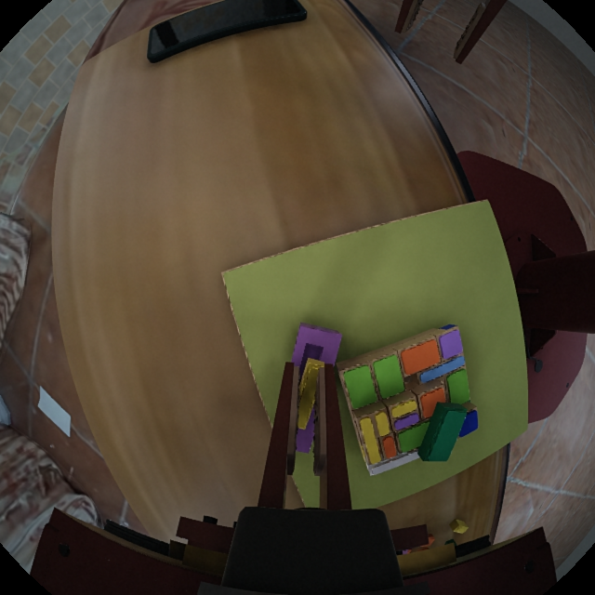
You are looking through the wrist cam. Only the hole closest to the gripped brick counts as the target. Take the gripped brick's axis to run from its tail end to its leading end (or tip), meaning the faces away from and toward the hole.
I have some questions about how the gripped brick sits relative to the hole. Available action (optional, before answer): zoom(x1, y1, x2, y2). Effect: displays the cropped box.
zoom(210, 300, 380, 470)
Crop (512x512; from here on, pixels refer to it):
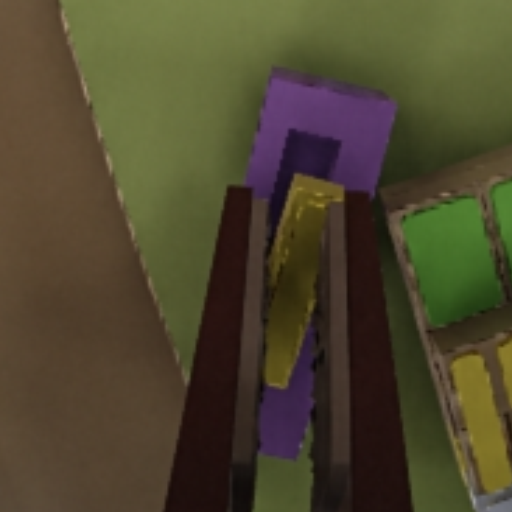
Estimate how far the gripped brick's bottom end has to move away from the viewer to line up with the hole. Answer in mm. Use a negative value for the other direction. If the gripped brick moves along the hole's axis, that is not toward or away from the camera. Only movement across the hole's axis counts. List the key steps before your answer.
Leading end at (290, 271), hole at (291, 229)
Gap along the axis ≈ 6.0 mm
Pushed straight in, it lands at (289, 260)
Its miss has a component of 30.3 px away from the viewer
Scale that way ≈ 5.71 px/mm
Offset = 30.3 / 5.71 = 5.3 mm
Final answer: -5.3
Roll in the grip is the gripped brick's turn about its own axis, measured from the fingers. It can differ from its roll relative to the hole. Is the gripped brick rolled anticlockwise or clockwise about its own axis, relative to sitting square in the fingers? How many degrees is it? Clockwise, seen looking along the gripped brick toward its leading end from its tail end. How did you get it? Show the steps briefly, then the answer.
Across its leading end, its midline runs from (266, 265) to (314, 277)
Square in the fingers, that would run from (265, 270) to (315, 272)
So it's rolled about 13° clockwise
Final answer: Clockwise, 13°
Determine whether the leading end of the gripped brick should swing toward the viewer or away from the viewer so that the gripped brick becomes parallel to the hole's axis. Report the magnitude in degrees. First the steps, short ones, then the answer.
Leading end at (290, 271)
10 mm back along its center line: (291, 294)
If it were straight, that would be at (291, 293)
The difference has a component of 1.2 px away from the viewer
At about 6.26 px/mm, that's 1.2 / 6.26 = 0.2 mm
Its tail end leans asin(0.2 / 10) = 1° that way, so its leading end points toward the viewer
Final answer: Away, 1°
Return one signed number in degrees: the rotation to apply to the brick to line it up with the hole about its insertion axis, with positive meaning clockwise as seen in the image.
-3
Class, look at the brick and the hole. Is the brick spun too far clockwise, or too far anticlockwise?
clockwise
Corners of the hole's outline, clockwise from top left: (288, 128), (342, 140), (293, 324), (242, 313)
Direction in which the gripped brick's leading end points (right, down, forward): [0.02, 0.00, 1.00]
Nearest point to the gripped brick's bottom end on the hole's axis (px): (291, 240)
